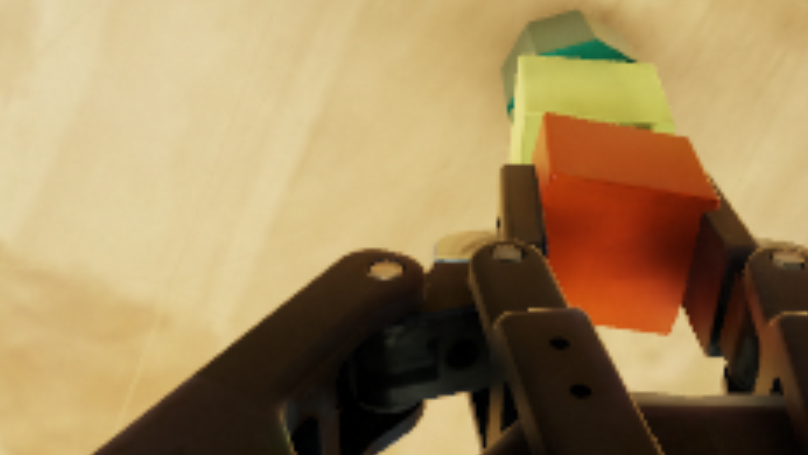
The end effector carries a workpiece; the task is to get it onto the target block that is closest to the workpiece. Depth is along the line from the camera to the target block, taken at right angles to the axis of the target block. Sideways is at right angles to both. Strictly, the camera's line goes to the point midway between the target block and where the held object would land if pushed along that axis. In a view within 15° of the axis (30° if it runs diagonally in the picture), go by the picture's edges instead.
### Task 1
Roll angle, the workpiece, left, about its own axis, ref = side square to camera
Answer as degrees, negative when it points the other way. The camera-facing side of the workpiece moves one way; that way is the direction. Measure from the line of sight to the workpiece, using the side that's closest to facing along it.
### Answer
-29
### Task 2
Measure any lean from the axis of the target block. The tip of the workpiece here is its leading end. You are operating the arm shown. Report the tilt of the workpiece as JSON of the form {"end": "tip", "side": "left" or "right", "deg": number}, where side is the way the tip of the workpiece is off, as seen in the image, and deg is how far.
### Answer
{"end": "tip", "side": "right", "deg": 3}
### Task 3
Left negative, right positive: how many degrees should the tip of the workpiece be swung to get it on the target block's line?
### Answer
-3°
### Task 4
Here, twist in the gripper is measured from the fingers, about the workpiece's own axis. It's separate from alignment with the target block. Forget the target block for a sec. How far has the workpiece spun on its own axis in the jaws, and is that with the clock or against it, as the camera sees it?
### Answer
9 degrees with the clock
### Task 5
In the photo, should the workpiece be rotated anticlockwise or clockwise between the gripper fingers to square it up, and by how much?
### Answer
It should be rotated 9° anticlockwise between the fingers.
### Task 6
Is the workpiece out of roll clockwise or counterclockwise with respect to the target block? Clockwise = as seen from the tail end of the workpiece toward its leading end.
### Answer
clockwise
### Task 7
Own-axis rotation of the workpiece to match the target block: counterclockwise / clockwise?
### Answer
counterclockwise
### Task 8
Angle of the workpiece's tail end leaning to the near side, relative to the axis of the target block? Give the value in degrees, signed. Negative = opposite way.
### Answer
-5
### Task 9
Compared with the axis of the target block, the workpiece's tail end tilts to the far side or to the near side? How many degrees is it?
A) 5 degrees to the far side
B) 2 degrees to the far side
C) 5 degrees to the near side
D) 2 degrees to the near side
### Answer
A
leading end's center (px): [598, 188]
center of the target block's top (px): [592, 177]
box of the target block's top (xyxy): [511, 112, 678, 237]
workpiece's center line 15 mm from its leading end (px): [608, 224]
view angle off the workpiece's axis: 31 degrees
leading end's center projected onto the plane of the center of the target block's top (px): [594, 177]
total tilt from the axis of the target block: 6 degrees
